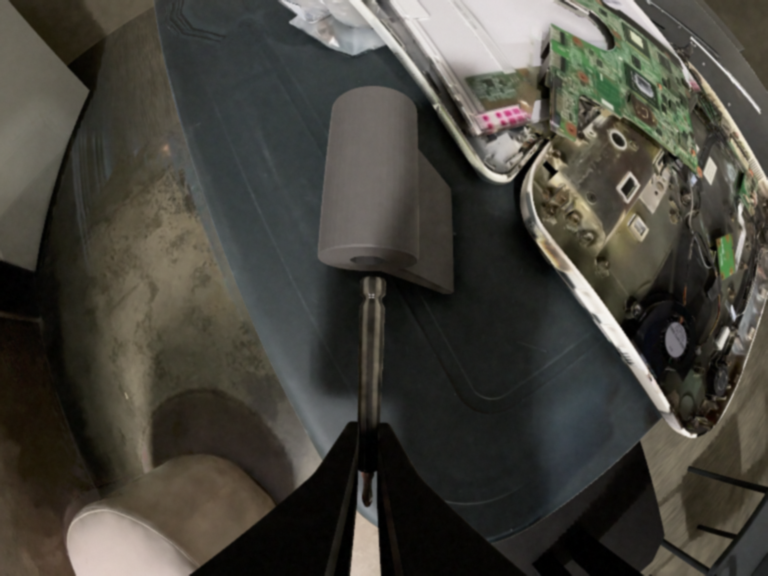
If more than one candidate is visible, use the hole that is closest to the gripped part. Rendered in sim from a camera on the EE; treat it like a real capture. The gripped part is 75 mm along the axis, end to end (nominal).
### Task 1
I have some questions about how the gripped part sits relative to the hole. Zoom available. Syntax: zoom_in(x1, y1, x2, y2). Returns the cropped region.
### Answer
zoom_in(320, 250, 450, 380)
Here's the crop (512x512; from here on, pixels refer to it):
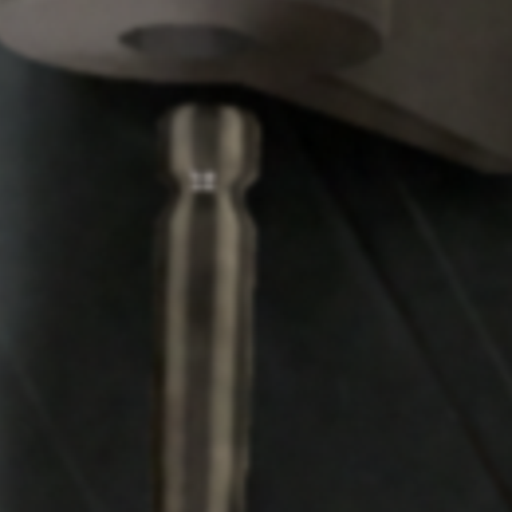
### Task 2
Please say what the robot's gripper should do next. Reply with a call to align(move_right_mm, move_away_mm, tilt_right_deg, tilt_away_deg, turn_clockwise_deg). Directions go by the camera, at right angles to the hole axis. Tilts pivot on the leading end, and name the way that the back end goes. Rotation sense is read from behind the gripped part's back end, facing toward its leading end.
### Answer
align(-1.7, -4.0, 0, -3, 0)
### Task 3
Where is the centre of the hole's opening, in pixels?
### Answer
(188, 41)
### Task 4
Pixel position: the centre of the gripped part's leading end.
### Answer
(208, 111)
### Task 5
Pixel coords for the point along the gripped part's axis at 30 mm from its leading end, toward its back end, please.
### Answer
(197, 495)
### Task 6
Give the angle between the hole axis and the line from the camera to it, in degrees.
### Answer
76.1 degrees
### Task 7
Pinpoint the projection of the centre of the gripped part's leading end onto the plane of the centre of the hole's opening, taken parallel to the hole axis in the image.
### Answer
(210, 54)
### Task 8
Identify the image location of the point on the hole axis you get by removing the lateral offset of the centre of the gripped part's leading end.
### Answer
(186, 100)
